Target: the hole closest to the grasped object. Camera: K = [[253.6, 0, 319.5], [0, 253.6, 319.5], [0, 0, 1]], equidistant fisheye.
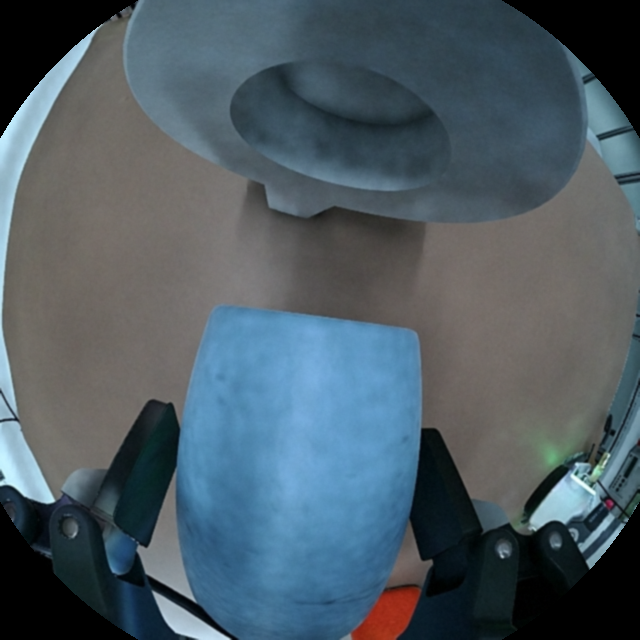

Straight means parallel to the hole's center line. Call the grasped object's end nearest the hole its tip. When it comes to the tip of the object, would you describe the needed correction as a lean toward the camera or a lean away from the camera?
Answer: Toward
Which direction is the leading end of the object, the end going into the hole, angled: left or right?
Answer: left
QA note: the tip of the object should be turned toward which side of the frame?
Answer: Right
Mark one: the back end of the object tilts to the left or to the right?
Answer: right
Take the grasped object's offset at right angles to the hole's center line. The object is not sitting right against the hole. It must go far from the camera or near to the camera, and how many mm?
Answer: Far from the camera, by 8.7 mm.
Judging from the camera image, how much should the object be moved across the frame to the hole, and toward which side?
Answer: 7.5 mm toward the left
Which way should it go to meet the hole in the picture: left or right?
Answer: Left
